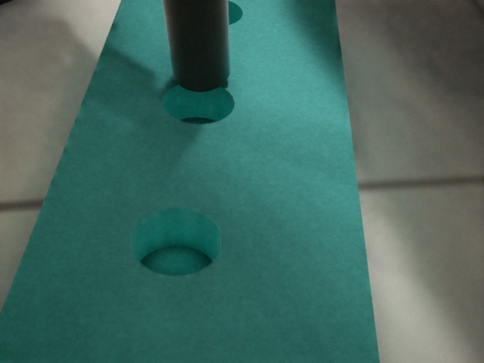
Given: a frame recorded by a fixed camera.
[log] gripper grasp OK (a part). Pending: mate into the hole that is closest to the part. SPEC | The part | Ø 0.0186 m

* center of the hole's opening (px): (198, 102)
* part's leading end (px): (201, 70)
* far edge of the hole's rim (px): (199, 81)
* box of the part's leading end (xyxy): [172, 49, 230, 92]
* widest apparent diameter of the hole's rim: 72 px
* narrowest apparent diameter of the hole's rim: 42 px
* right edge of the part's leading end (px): (230, 70)
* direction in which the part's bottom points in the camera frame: [0.01, 0.55, 0.83]
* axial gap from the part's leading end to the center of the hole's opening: 2.7 mm
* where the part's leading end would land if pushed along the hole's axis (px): (201, 77)
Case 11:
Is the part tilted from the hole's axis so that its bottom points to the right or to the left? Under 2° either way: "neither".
right
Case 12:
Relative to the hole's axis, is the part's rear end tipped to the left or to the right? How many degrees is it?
left, 5°
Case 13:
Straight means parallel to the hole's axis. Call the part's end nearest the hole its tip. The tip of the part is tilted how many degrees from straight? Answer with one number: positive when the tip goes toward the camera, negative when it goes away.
-14°
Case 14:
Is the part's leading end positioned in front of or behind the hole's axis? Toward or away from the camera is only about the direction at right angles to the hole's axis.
behind
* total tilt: 15°
